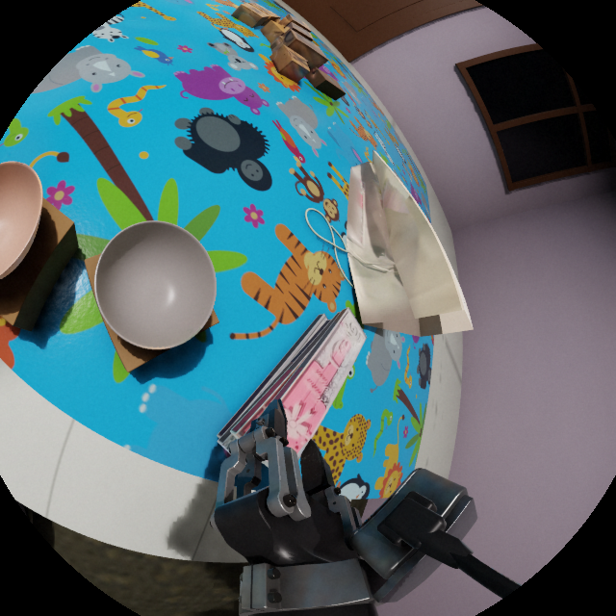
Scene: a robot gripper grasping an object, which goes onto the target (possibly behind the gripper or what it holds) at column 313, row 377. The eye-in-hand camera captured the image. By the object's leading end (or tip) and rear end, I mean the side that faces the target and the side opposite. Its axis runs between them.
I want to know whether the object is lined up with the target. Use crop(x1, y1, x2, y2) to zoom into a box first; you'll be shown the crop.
crop(170, 250, 430, 510)
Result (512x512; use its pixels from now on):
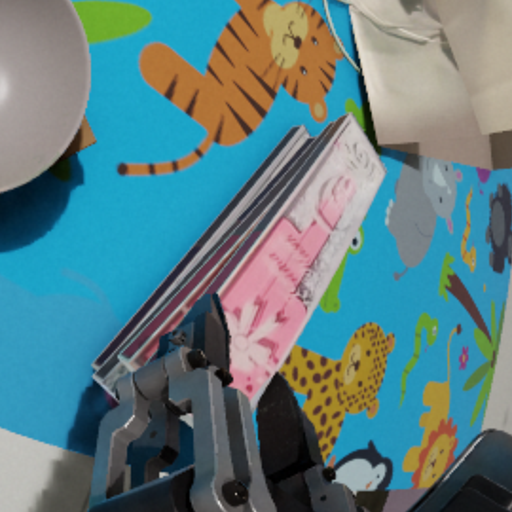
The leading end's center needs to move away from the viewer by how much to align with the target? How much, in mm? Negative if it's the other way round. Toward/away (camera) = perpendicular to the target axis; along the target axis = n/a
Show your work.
Leading end at x=289, y=250, target at x=281, y=251
Gap along the axis ≈ 15.1 mm
Pushed straight on, it lands at x=268, y=249
Its miss has a component of 12.7 px toward the viewer
Scale that way ≈ 1.28 px/mm
Offset = 12.7 / 1.28 = 9.9 mm
=> 9.9
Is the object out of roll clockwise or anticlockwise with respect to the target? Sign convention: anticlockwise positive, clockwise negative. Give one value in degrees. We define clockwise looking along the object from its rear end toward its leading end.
-1
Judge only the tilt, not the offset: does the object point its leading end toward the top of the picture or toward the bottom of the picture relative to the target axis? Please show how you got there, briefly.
Leading end at x=289, y=250
10 mm back along its center line: x=303, y=247
If it were straight, that would be at x=304, y=251
The difference has a component of 3.3 px toward the top of the picture
At about 1.98 px/mm, that's 3.3 / 1.98 = 1.7 mm
Its rear end leans asin(1.7 / 10) = 10° that way, so its leading end points toward the bottom of the picture
=> Down
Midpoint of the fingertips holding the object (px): x=238, y=336
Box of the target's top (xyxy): [128, 118, 371, 425]
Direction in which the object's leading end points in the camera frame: [-0.70, 0.33, 0.63]
